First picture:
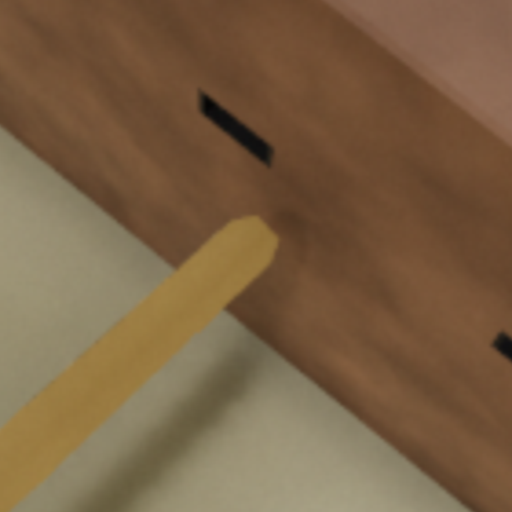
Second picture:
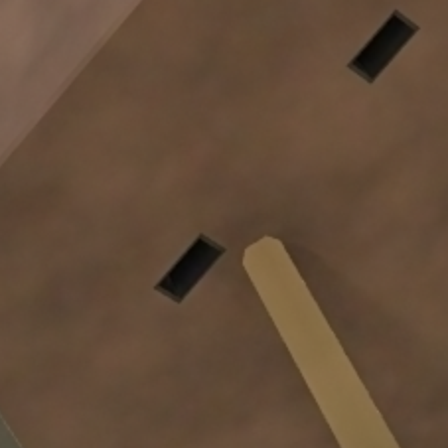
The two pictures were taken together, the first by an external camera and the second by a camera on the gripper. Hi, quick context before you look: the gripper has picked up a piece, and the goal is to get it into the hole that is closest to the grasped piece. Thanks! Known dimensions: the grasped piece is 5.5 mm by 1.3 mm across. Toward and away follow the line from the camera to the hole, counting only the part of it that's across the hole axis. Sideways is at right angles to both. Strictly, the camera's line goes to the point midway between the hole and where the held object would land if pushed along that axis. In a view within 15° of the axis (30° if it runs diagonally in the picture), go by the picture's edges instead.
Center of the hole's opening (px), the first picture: [235, 129]
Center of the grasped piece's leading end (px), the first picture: [266, 227]
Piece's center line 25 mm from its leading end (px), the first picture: [48, 429]
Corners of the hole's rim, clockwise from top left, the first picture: [203, 94], [267, 145], [266, 163], [204, 114]
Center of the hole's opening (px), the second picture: [190, 268]
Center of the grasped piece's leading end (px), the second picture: [257, 245]
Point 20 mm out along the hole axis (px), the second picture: [236, 357]
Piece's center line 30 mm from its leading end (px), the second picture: [338, 391]
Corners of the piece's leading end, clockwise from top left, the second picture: [239, 252], [271, 232], [276, 239], [244, 259]
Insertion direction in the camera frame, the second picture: [-0.32, -0.40, 0.86]
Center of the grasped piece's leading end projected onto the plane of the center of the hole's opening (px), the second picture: [245, 225]
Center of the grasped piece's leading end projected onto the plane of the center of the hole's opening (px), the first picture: [302, 192]
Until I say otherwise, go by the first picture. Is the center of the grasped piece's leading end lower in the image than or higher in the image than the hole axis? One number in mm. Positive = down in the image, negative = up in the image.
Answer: 9.1
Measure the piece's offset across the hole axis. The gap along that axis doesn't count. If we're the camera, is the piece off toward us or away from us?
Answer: toward us
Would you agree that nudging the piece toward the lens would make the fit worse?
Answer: Yes
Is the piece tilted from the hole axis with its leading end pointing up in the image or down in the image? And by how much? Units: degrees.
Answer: Down, 1°
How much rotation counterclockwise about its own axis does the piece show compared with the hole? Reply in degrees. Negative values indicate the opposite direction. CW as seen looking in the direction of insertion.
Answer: -20
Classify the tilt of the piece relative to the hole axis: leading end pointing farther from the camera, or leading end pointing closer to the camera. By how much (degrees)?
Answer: Closer, 2°
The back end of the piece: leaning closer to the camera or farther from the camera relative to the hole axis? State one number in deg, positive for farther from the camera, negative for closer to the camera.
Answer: 2
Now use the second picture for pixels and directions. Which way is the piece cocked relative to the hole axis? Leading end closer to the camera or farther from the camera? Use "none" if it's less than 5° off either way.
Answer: none
